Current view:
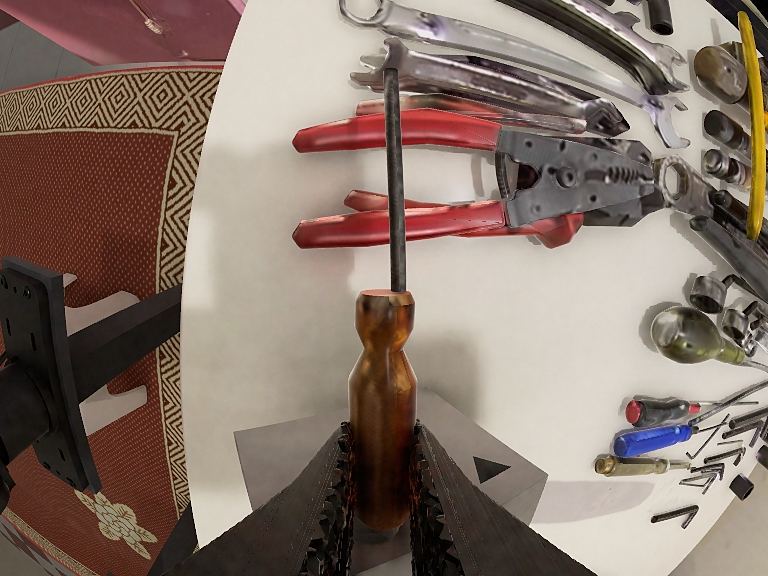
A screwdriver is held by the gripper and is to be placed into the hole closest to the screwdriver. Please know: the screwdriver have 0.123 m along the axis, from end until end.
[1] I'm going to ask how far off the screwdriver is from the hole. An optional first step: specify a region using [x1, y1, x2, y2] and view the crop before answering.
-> [200, 236, 540, 576]
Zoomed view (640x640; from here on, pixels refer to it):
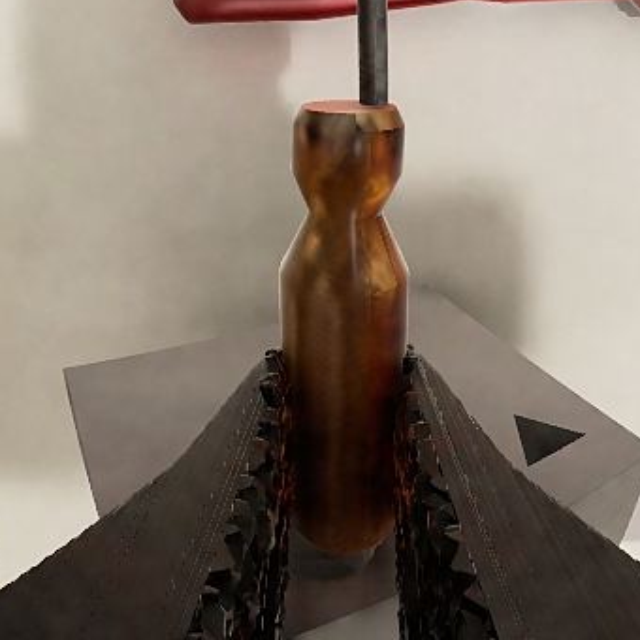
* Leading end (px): (342, 524)
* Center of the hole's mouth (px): (319, 536)
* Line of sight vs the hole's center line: 38°
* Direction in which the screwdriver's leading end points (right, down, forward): [-0.01, 0.99, 0.12]
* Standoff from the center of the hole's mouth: 0.0037 m
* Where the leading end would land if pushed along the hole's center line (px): (342, 537)
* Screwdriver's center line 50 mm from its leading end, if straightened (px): (344, 253)
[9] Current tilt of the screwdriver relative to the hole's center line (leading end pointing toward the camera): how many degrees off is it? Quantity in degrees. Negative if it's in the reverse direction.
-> 6
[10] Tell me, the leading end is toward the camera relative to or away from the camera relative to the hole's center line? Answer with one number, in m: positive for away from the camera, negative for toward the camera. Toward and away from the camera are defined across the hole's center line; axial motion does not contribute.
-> -0.0003
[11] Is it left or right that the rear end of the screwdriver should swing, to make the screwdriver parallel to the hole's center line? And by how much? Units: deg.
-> 0°
